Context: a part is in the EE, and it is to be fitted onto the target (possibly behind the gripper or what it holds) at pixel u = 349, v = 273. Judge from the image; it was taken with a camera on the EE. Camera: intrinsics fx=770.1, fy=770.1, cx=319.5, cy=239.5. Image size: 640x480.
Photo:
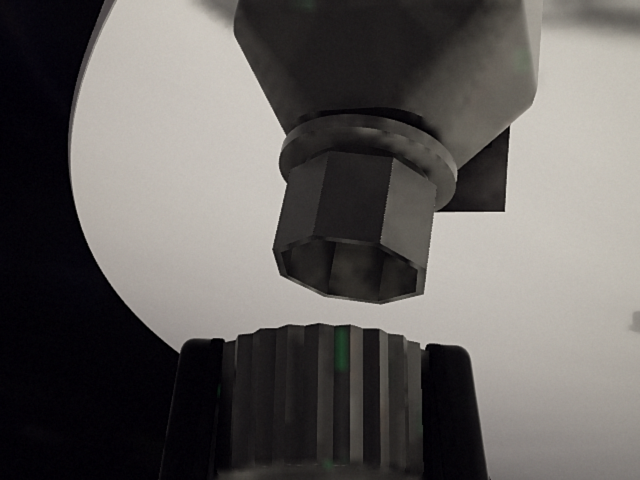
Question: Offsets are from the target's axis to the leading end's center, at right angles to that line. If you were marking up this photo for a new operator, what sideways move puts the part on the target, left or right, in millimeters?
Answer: Right, 1.8 mm
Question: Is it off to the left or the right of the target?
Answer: left
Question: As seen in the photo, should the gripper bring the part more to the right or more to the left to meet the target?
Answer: It should bring it more to the right.
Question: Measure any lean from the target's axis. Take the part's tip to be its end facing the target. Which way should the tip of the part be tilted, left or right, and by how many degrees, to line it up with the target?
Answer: Right, 9 degrees
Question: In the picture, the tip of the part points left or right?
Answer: left
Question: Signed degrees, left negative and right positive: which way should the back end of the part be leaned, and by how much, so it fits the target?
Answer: -9°
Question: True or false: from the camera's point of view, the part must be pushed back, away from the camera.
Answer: True
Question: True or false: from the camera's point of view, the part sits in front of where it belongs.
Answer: True
